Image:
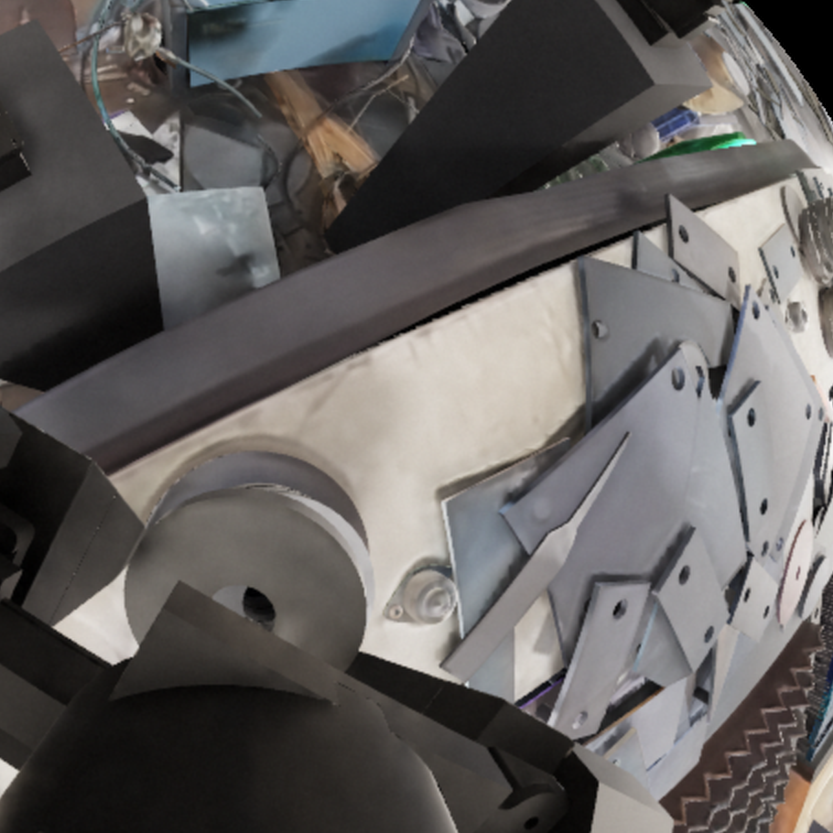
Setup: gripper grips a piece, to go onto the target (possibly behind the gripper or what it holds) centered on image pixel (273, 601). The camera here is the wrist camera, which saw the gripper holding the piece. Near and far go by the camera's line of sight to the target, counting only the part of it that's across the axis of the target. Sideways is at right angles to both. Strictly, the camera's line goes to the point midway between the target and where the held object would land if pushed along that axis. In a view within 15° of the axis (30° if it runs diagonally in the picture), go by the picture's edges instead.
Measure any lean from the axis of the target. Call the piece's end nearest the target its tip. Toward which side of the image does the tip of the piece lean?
Right
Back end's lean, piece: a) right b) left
b
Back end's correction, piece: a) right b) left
a
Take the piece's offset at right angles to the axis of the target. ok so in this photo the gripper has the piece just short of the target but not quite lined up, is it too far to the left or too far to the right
too far to the left
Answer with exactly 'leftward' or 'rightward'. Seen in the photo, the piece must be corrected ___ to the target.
rightward
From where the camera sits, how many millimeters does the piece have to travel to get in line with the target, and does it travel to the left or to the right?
8.3 mm, to the right
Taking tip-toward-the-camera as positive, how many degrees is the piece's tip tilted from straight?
3 degrees
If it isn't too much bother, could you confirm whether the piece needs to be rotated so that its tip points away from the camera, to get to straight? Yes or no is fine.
Yes
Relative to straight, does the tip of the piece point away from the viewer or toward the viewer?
toward
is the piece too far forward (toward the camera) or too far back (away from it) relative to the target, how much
too far forward, 10.2 mm
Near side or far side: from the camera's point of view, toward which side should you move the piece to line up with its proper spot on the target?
Far side
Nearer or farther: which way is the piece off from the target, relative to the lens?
Nearer
